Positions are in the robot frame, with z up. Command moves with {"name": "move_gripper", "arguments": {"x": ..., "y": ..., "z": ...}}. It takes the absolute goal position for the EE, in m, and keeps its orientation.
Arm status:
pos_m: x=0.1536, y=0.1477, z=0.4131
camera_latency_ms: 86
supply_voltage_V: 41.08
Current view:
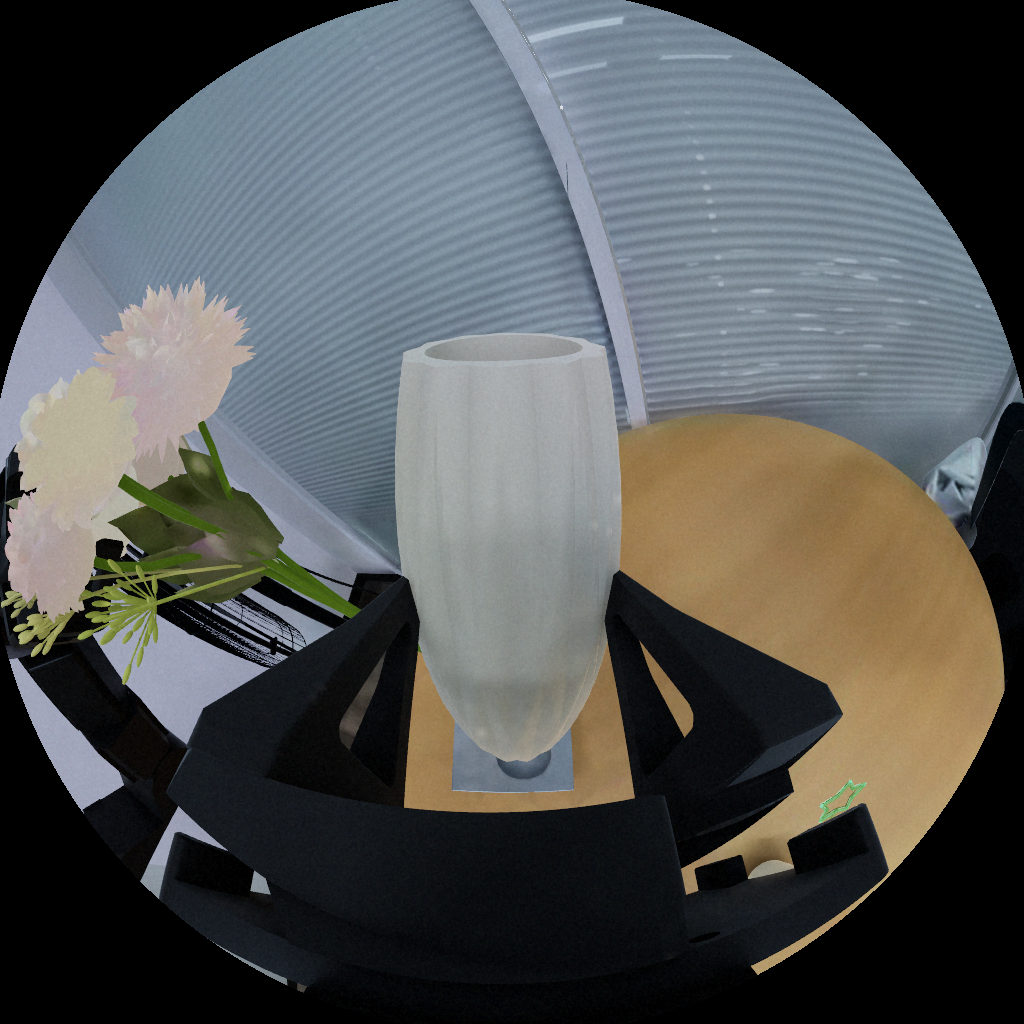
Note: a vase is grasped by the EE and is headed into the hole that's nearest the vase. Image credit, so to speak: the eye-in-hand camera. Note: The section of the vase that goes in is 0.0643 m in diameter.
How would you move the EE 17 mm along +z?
{"name": "move_gripper", "arguments": {"x": 0.1536, "y": 0.1477, "z": 0.4301}}
